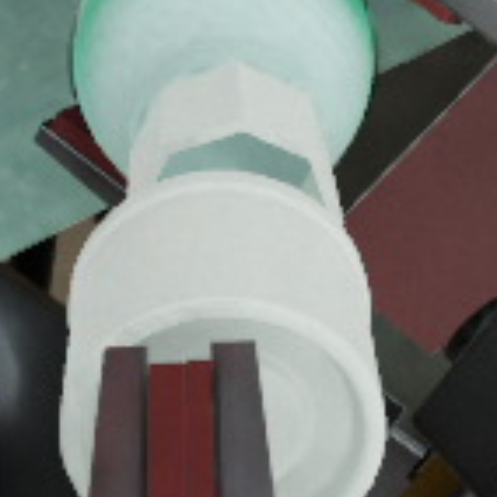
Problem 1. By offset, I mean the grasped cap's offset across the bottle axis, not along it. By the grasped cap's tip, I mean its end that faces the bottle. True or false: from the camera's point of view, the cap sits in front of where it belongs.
True

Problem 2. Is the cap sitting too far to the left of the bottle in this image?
Yes

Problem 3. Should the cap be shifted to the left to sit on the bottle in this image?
No

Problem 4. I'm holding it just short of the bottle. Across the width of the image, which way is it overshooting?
To the left.

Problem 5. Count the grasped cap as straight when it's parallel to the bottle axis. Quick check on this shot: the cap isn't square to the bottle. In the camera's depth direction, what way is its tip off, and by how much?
Away from the camera, 4°
